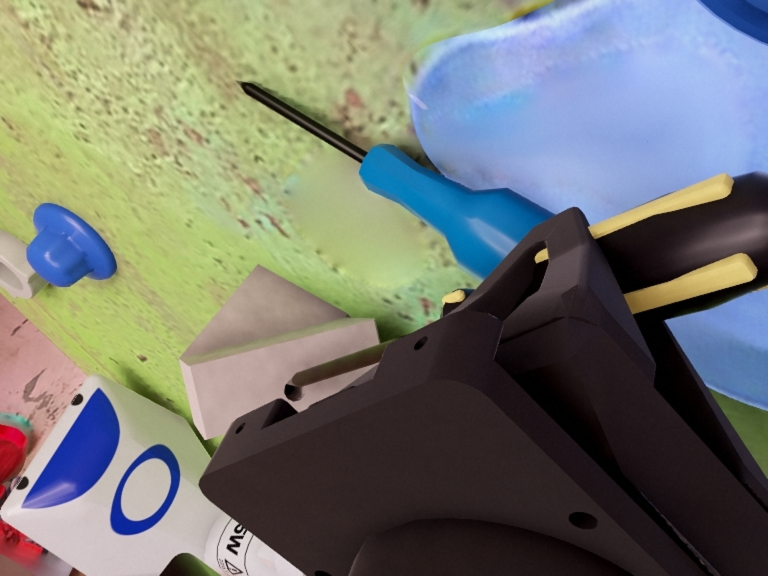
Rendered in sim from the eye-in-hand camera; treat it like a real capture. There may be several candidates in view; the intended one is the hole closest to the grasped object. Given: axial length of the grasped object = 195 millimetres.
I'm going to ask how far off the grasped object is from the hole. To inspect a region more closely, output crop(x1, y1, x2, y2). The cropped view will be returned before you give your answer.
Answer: crop(240, 340, 340, 440)
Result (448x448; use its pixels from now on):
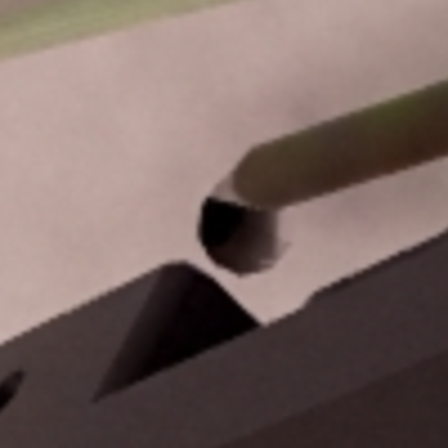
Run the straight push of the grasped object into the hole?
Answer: Not yet. Swing the grasped object's back end 19.4° to the left and 14.1° toward the bottom of the picture, pivoting on its leading end. Shift the grasped object 5 mm to the right and 3 mm toward the bottom of the picture. Then slide it straight in.
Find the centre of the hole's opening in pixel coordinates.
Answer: (246, 225)
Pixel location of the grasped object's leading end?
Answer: (208, 197)
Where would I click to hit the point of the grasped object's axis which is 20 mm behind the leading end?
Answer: (335, 155)
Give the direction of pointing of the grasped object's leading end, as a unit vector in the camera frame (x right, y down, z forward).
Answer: [-0.62, 0.26, 0.74]
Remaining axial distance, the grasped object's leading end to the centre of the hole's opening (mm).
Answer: Hard to tell when looking along the axis: probably 0 to 26 mm. A look from the side would help.
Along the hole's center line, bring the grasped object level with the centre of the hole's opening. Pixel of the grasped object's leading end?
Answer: (194, 190)
